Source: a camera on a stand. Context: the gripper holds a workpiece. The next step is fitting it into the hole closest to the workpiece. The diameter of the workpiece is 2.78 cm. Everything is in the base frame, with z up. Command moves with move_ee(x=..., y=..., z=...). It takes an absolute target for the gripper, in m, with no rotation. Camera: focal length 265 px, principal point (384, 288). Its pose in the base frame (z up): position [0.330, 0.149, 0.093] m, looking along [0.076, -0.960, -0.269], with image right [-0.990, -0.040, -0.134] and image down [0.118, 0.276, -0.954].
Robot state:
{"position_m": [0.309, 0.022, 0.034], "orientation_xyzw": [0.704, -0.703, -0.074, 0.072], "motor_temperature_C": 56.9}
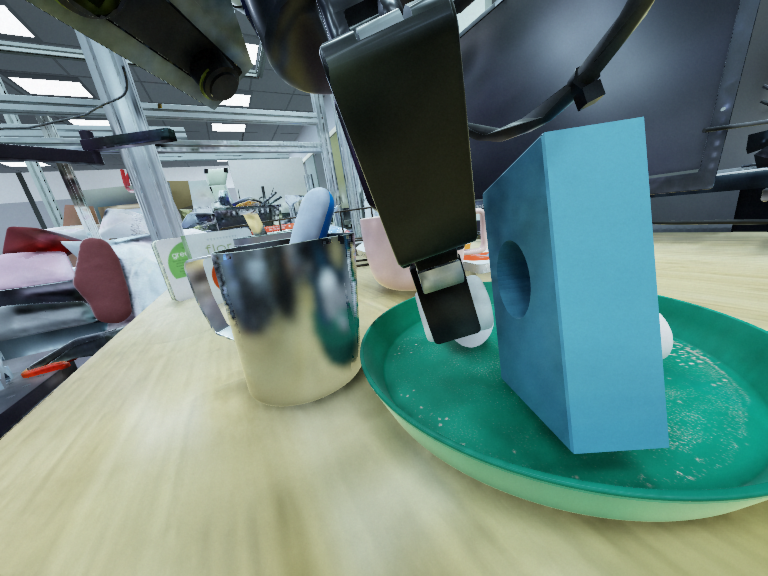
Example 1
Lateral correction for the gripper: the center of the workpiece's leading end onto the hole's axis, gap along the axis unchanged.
move_ee(x=0.309, y=0.044, z=0.050)
